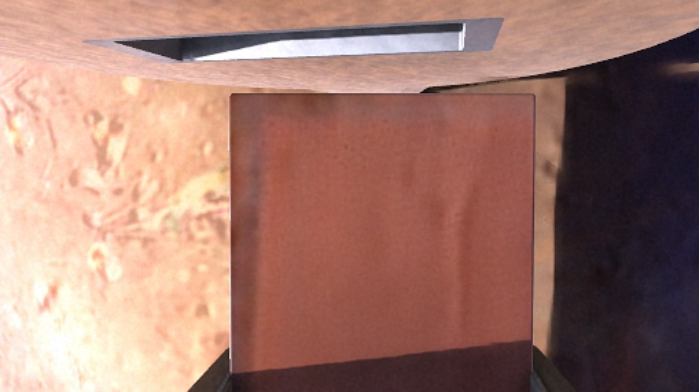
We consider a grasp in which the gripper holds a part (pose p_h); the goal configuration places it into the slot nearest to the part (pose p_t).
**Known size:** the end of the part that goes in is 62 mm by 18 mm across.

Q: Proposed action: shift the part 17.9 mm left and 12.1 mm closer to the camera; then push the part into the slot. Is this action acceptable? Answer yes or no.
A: No. Roll the part 11° counterclockwise, as seen from its rear end. Then make that move, and slide it straight in.

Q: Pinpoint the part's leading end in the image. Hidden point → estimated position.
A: (381, 97)

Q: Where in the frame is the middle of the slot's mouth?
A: (293, 46)

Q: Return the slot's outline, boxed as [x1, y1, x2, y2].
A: [111, 22, 465, 61]

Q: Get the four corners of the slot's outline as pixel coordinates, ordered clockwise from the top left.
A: (111, 41), (465, 22), (463, 50), (181, 61)

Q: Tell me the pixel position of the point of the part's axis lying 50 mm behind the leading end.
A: (380, 318)

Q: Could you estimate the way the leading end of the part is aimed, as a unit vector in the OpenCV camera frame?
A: [0.00, -1.00, -0.02]

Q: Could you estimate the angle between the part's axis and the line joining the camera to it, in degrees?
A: 84°

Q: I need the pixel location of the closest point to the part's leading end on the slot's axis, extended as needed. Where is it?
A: (293, 89)

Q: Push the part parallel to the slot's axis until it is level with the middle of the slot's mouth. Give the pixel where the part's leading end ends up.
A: (381, 60)

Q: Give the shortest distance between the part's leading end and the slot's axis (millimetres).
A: 21.6 mm

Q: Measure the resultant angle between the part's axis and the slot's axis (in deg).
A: 0°
